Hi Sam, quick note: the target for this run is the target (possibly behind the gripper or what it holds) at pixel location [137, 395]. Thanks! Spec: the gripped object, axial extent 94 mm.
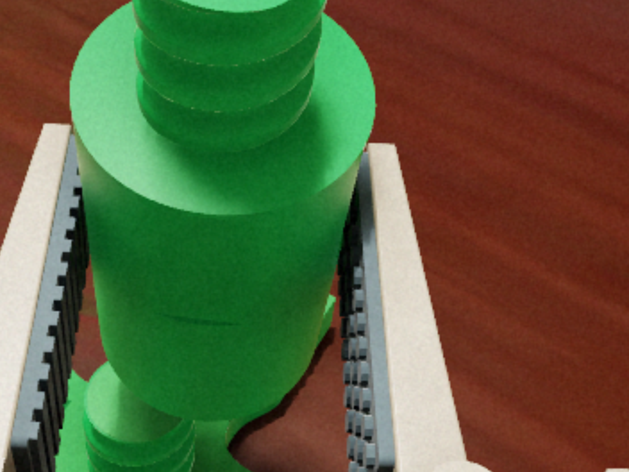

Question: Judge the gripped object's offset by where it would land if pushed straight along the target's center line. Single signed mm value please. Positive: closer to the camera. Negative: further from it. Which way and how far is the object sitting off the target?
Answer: -3.5
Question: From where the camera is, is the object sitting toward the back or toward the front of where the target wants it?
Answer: back
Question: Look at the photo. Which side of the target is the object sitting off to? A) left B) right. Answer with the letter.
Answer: B
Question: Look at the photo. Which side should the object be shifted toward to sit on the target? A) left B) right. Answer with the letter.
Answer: A
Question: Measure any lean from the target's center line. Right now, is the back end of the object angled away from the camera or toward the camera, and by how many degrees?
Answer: Toward the camera, 9 degrees
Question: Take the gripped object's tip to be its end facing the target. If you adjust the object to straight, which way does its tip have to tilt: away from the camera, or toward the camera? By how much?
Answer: Toward the camera, 9 degrees
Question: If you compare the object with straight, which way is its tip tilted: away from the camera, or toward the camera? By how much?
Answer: Away from the camera, 9 degrees
